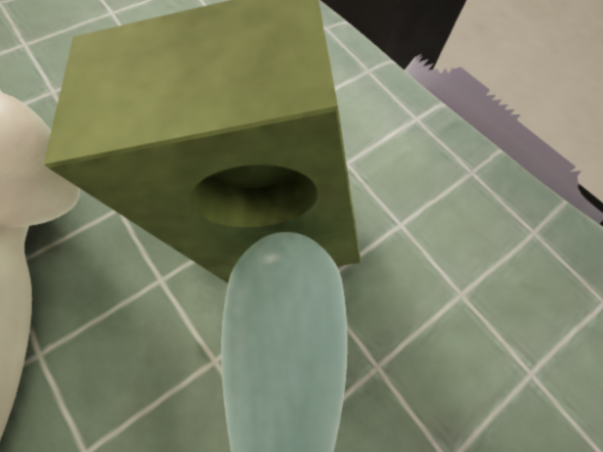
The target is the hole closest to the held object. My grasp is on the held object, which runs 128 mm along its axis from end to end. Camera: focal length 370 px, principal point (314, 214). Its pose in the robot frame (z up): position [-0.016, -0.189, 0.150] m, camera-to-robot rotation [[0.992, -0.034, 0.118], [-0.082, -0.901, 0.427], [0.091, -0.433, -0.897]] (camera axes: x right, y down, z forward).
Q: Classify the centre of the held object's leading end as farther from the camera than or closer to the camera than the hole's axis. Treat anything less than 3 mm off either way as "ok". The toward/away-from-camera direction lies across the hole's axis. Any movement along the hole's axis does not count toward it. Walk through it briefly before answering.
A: Leading end at (287, 234), hole at (254, 200)
Gap along the axis ≈ 3.1 mm
Pushed straight in, it lands at (286, 224)
Its miss has a component of 25.3 px farther from the camera
Scale that way ≈ 1.68 px/mm
Offset = 25.3 / 1.68 = 15.1 mm
=> Farther

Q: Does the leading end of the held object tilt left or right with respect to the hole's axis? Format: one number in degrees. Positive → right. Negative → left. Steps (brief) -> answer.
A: Leading end at (287, 234)
30 mm back along its center line: (283, 350)
If it were straight, that would be at (297, 348)
The difference has a component of 13.3 px left
At about 4.1 px/mm, that's 13.3 / 4.1 = 3.2 mm
Its back end leans asin(3.2 / 30) = 6° that way, so its leading end points right
=> 6

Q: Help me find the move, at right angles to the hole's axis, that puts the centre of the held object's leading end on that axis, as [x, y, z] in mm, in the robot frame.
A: [-8.0, -0.3, 14.9]

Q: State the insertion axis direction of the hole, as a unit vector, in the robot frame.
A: [-0.03, 1.00, 0.00]

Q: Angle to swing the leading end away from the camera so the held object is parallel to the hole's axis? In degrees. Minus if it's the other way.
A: 6

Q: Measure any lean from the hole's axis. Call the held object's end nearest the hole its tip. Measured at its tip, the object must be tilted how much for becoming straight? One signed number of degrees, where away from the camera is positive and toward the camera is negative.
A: +6°

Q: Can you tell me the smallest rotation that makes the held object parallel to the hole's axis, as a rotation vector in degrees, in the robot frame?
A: [-6, 0, 6]

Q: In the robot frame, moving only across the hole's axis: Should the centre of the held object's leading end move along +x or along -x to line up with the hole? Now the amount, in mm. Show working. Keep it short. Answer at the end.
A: Move right ≈ -7.7 mm, along [1.00, 0.03, 0.02]
Move farther from the camera ≈ -15.1 mm, along [0.02, 0.00, -1.00]
x: -7.7 × 1.0 + -15.1 × 0.02 = -8.0 mm
=> -x, 8.0 mm

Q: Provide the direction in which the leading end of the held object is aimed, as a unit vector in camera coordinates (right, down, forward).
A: [0.00, -0.94, 0.34]
